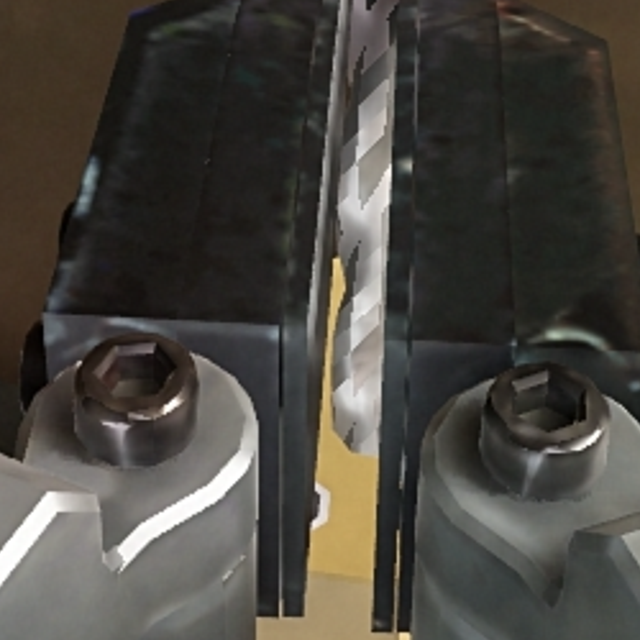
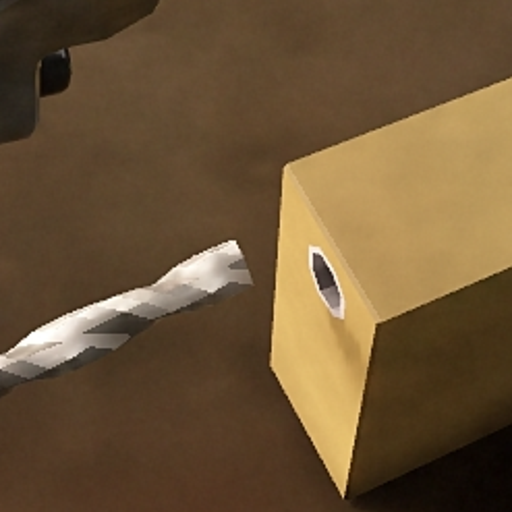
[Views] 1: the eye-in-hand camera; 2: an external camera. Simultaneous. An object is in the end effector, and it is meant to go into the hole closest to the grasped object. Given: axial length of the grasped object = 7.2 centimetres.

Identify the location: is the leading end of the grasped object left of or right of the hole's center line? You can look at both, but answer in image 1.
Right

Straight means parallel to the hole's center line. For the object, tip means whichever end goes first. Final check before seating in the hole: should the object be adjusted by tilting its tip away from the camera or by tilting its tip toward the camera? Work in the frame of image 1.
It should be adjusted by tilting its tip 5° away from the camera.

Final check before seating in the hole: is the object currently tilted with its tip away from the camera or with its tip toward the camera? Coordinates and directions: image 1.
It is tilted with its tip 5° toward the camera.

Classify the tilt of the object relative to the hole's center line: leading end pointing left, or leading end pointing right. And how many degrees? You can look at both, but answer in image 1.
1° left

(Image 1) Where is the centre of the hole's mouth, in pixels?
(280, 504)

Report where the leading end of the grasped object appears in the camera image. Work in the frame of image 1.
(362, 438)

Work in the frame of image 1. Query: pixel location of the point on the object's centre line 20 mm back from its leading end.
(369, 221)

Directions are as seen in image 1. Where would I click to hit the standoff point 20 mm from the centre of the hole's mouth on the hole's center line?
(281, 305)

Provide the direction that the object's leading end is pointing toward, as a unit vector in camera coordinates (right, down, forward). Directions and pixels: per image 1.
[-0.02, 0.97, 0.26]

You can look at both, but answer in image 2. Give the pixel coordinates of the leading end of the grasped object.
(242, 262)

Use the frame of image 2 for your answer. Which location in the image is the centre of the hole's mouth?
(326, 282)

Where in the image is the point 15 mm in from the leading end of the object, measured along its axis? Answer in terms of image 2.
(119, 319)

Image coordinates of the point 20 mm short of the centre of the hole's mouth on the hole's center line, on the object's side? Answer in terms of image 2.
(159, 351)

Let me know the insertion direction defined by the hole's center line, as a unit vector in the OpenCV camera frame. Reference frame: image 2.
[0.88, -0.35, 0.30]

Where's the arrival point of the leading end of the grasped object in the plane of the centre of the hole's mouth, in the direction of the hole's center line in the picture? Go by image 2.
(298, 240)

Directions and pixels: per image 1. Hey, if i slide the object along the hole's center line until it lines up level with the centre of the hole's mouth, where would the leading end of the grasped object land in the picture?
(360, 504)

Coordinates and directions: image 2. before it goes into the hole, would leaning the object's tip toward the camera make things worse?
yes

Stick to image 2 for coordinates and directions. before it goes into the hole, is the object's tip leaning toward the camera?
yes

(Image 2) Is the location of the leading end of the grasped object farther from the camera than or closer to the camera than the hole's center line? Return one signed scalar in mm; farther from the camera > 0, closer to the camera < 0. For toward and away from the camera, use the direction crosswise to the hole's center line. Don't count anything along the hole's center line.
4.2

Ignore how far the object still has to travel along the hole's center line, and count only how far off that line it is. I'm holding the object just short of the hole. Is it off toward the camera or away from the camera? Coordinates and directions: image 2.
It's off away from the camera.
